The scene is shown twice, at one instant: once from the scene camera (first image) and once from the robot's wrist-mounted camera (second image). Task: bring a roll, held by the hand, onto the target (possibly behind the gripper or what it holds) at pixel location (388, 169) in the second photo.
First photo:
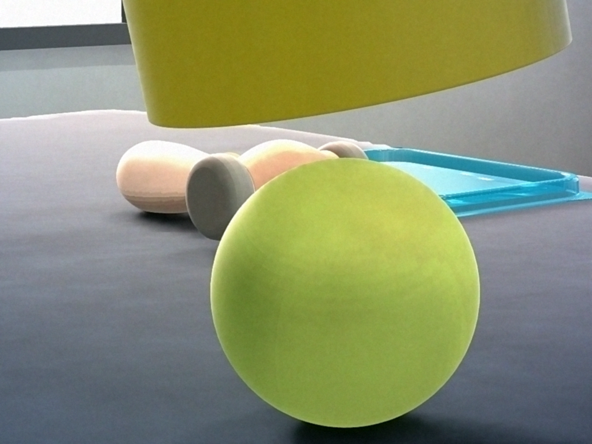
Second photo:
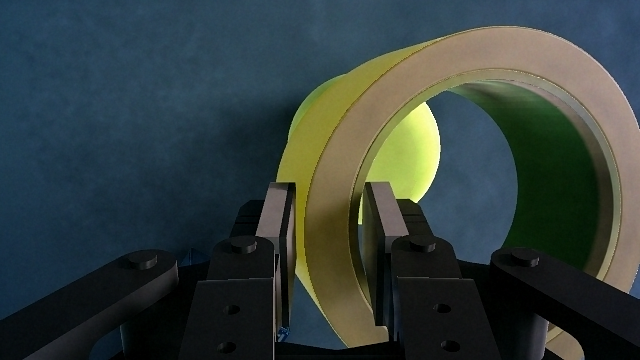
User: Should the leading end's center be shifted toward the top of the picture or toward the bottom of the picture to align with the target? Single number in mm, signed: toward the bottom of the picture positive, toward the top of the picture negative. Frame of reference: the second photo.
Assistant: -3.9
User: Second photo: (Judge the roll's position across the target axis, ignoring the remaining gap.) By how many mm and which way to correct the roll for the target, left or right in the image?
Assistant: 5.8 mm left
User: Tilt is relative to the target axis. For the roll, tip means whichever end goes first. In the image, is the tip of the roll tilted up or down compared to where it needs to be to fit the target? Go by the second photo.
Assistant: down
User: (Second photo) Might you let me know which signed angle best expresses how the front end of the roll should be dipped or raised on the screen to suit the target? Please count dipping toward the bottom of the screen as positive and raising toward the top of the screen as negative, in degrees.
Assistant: -11°
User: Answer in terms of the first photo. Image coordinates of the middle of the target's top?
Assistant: (345, 160)
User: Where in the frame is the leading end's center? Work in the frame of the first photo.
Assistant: (358, 79)
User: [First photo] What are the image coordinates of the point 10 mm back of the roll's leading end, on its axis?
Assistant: (350, 39)
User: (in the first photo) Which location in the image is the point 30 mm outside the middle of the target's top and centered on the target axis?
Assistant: (345, 34)
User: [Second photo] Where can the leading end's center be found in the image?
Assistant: (421, 194)
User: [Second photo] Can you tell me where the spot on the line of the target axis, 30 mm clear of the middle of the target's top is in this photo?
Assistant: (418, 195)
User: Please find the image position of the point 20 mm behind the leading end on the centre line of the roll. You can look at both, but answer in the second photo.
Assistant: (445, 203)
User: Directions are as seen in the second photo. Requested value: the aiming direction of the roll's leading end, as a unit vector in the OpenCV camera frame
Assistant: [-0.22, -0.11, 0.97]
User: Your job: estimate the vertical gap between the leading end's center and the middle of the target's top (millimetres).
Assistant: 18.7
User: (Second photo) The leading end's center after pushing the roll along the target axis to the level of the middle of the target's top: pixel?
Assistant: (402, 178)
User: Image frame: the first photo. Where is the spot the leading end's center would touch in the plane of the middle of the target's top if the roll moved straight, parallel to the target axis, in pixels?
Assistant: (357, 157)
